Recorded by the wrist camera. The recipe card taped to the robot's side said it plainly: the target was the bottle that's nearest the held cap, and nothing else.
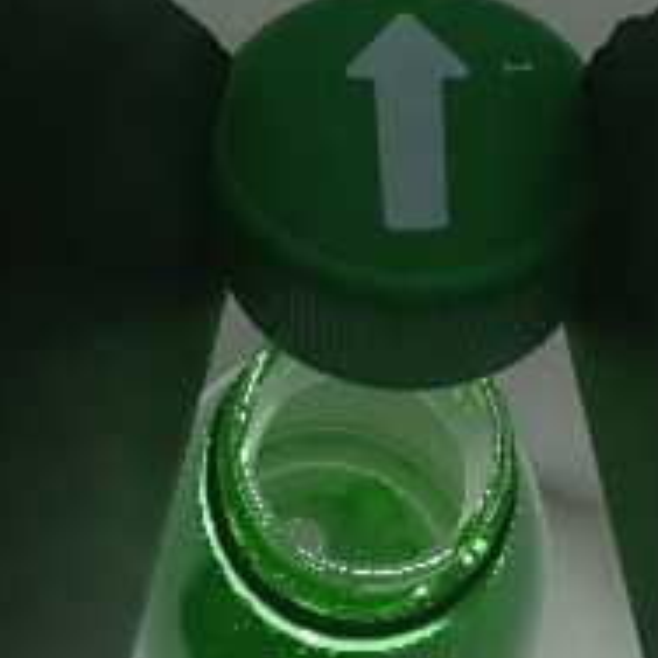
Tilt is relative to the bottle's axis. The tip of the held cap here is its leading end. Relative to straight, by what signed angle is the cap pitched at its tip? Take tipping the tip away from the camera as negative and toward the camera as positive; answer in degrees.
+8.2°
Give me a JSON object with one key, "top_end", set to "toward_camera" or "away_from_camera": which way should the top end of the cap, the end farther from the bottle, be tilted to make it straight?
{"top_end": "toward_camera"}
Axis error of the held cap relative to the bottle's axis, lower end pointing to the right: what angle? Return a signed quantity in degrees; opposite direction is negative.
6.2
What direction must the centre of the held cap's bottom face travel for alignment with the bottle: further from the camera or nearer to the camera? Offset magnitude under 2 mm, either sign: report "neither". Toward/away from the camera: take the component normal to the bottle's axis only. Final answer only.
nearer
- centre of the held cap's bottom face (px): [404, 217]
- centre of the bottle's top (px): [372, 432]
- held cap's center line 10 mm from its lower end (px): [408, 137]
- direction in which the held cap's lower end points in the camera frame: [-0.01, 0.66, 0.75]
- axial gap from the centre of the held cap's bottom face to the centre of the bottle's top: 19.1 mm
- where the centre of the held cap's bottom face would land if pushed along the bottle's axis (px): [383, 304]
